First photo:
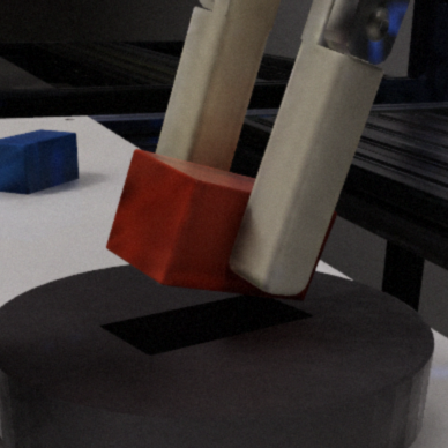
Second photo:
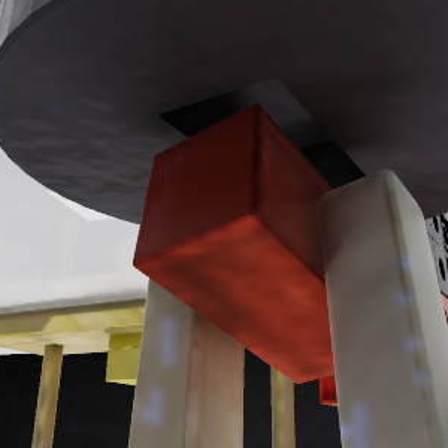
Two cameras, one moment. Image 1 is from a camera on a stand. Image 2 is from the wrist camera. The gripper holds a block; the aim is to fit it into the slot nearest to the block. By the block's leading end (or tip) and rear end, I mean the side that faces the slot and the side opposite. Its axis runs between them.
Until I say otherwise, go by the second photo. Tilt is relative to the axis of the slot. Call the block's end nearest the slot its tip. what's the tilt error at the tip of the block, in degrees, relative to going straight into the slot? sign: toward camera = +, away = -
-18°
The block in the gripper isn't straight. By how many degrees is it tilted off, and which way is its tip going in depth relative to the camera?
18°, tip away from the camera
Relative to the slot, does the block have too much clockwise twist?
No.
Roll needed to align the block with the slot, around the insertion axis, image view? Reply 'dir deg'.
cw 5
